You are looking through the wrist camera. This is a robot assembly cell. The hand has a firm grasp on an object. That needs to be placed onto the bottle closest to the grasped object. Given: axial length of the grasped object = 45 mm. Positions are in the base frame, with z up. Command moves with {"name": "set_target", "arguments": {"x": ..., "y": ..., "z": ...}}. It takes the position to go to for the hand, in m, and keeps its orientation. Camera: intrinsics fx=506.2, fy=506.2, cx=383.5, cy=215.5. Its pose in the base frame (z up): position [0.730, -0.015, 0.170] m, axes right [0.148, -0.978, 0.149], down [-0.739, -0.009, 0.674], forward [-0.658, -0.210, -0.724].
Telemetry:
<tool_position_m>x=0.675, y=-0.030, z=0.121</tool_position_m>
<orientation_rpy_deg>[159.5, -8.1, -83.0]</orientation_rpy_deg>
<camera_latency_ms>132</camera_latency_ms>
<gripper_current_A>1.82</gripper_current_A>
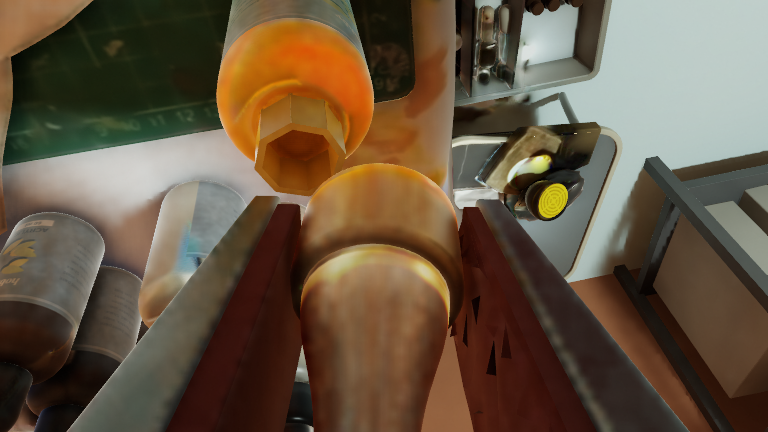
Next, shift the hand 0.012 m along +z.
{"name": "set_target", "arguments": {"x": 0.675, "y": -0.030, "z": 0.133}}
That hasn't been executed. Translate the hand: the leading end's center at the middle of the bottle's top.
{"name": "set_target", "arguments": {"x": 0.667, "y": -0.019, "z": 0.094}}
